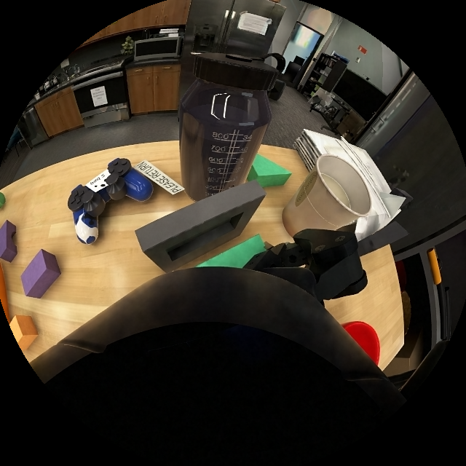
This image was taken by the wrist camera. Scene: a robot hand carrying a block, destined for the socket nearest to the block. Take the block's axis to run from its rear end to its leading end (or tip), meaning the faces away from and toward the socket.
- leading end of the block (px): (225, 252)
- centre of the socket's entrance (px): (205, 237)
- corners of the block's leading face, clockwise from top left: (186, 270), (259, 233), (258, 237), (199, 267)
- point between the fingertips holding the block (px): (234, 267)
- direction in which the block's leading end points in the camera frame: [-0.45, -0.88, 0.17]
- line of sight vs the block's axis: 85°
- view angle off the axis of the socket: 73°
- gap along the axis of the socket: 21.1 mm
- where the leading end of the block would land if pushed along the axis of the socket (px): (214, 235)
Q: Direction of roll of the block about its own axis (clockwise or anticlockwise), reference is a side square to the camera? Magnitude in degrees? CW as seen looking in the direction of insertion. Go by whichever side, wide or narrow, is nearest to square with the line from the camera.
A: anticlockwise, 9°
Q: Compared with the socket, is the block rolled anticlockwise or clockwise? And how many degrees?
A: anticlockwise, 25°
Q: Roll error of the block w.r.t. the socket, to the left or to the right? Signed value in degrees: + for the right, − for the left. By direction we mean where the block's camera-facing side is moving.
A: -25
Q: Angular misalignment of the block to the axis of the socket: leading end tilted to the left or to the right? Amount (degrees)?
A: right, 5°
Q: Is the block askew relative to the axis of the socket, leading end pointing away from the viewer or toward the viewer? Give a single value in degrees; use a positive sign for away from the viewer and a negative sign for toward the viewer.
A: -4
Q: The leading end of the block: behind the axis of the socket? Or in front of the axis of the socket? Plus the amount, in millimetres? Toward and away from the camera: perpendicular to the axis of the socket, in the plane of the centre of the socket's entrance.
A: Can't tell exactly from this view: probably between 1.0 mm behind and 15.0 mm behind. A closer look or another angle would help.
